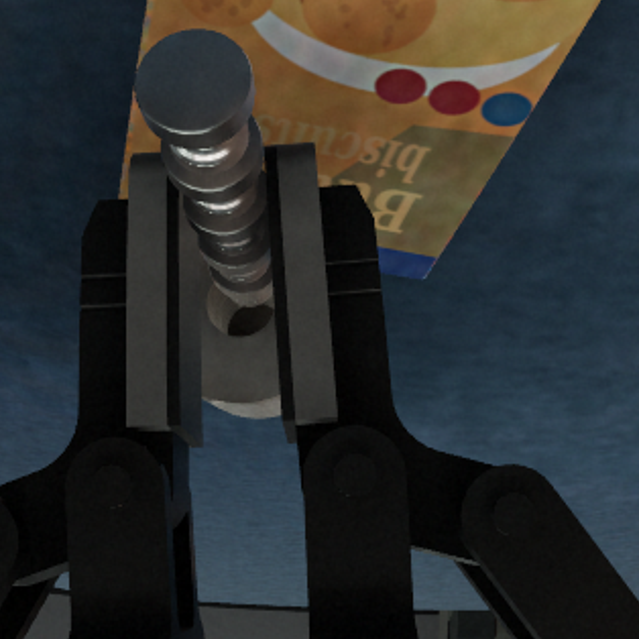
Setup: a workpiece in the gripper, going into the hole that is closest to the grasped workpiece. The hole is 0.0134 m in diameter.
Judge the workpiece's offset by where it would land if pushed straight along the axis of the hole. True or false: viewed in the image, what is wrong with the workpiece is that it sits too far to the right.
True
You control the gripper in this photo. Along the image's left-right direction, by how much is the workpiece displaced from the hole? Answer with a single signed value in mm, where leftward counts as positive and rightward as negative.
-3 mm
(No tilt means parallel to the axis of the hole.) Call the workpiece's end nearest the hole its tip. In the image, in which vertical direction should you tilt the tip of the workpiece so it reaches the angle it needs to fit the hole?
Up
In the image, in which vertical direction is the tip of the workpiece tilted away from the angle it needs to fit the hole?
Down
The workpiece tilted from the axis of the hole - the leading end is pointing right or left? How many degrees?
1° left
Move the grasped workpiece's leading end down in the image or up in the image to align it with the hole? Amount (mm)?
1 mm down
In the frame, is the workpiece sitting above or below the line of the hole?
Above
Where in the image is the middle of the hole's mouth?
(240, 302)
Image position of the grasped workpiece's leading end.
(250, 284)
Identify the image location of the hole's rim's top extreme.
(240, 269)
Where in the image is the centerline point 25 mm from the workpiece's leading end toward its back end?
(239, 244)
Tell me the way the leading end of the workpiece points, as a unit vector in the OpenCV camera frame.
[0.02, 0.25, 0.97]
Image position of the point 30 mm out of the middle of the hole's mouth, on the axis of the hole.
(223, 270)
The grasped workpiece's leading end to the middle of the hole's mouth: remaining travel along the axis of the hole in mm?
Unclear from nearly end-on: roughly 6 to 25 mm. A side view would help.
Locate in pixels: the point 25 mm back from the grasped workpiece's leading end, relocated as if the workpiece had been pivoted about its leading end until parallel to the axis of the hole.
(237, 252)
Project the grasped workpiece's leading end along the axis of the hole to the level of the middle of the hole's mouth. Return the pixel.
(257, 298)
